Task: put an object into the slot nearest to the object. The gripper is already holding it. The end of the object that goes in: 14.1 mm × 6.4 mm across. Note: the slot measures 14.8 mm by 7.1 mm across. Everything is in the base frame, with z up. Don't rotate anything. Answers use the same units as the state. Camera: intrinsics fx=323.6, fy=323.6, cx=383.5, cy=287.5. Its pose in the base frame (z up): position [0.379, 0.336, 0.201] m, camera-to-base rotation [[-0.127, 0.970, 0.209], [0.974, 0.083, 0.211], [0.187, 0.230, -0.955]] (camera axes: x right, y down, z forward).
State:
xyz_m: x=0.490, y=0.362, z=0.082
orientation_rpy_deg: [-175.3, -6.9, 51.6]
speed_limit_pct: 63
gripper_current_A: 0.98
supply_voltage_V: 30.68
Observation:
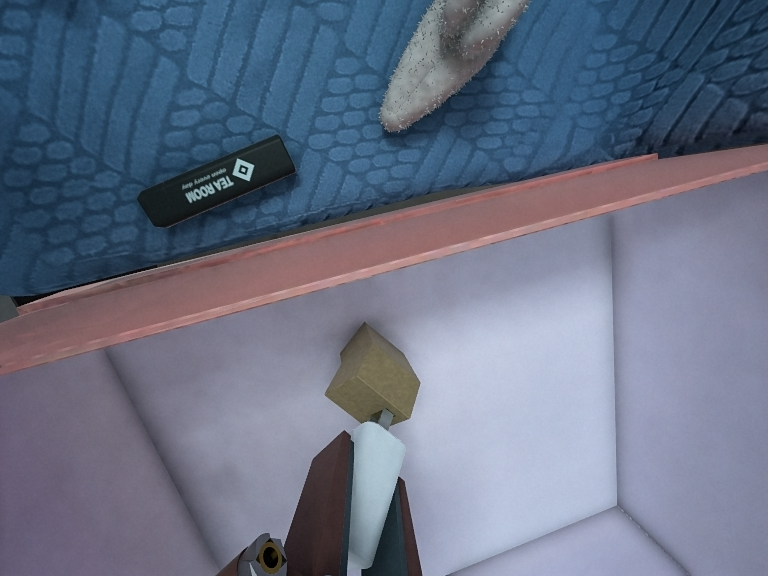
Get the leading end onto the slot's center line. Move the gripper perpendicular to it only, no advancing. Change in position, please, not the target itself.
x=0.002, y=0.000, z=-0.001

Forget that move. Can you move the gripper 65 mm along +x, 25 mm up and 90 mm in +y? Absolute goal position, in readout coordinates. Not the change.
x=0.555, y=0.452, z=0.107
